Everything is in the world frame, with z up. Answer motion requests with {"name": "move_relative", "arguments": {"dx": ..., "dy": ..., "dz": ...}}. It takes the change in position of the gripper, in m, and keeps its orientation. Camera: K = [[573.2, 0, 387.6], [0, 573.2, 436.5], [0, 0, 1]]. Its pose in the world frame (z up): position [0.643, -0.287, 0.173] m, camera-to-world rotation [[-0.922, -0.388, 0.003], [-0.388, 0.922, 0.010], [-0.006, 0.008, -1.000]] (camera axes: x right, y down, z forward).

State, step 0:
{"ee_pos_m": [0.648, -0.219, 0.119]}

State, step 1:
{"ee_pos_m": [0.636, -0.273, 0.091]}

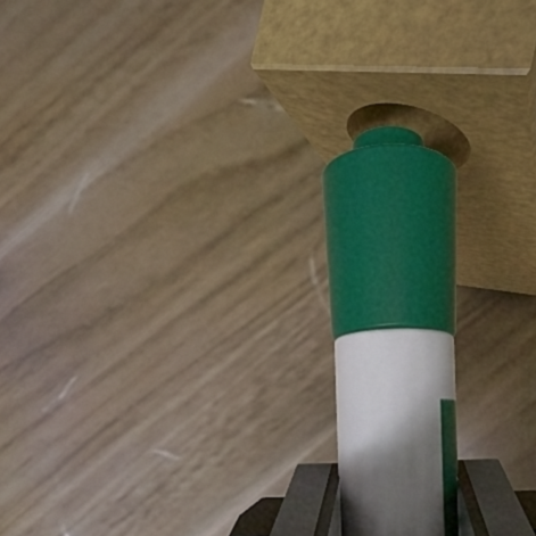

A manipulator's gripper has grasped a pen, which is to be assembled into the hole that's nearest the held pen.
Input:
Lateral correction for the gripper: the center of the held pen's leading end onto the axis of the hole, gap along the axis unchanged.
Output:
{"name": "move_relative", "arguments": {"dx": -0.002, "dy": 0.000, "dz": -0.014}}
